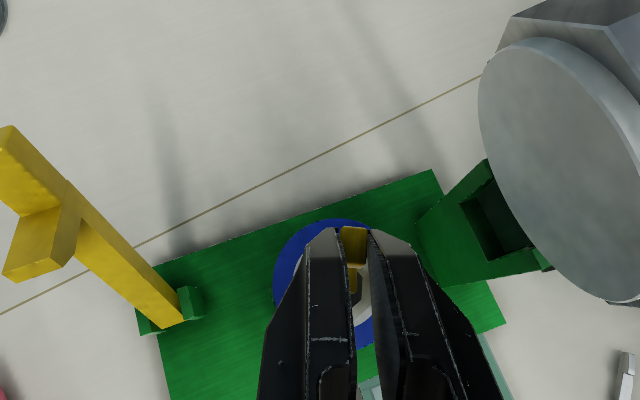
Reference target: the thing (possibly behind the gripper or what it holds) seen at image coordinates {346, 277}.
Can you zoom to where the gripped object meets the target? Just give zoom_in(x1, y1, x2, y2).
zoom_in(320, 200, 430, 310)
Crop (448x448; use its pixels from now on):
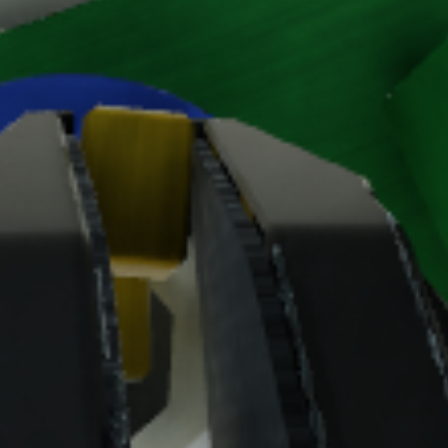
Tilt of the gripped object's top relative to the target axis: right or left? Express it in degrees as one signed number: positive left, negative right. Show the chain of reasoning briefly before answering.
Bottom at (127, 203)
10 mm back along its center line: (138, 178)
If it were straight, that would be at (138, 179)
The difference has a component of 0.2 px left
At about 14.77 px/mm, that's 0.2 / 14.77 = 0.0 mm
Its top leans asin(0.0 / 10) = 0° that way
So: 0
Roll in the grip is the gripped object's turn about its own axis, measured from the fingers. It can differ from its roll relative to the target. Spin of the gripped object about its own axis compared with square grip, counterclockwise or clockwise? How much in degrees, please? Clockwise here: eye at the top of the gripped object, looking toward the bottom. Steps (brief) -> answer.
Across its bottom, its midline runs from (73, 197) to (181, 208)
Square in the fingers, that would run from (73, 203) to (181, 202)
So it's rolled about 7° clockwise
So: 7° clockwise
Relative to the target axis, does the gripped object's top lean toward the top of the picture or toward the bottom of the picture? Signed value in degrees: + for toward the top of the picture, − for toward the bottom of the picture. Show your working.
Bottom at (127, 203)
10 mm back along its center line: (138, 178)
If it were straight, that would be at (138, 179)
The difference has a component of 1.2 px toward the top of the picture
At about 14.65 px/mm, that's 1.2 / 14.65 = 0.1 mm
Its top leans asin(0.1 / 10) = 1° that way, so its bottom points toward the bottom of the picture
So: 1
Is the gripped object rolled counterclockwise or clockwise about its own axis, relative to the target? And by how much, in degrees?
6° clockwise
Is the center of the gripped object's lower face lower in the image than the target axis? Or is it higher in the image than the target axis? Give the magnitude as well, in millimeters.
5.6 mm higher
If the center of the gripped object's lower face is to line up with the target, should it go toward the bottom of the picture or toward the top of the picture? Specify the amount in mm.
5.6 mm down
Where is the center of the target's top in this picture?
(109, 317)
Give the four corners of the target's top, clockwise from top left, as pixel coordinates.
(65, 257), (151, 257), (154, 379), (66, 378)
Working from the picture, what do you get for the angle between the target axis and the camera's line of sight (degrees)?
6
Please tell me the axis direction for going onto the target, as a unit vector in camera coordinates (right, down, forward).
[0.01, 0.29, 0.96]
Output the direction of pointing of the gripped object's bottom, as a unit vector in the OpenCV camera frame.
[0.01, 0.30, 0.95]
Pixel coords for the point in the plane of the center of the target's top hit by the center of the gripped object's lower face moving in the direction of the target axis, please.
(102, 256)
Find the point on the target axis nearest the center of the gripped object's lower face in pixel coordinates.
(136, 279)
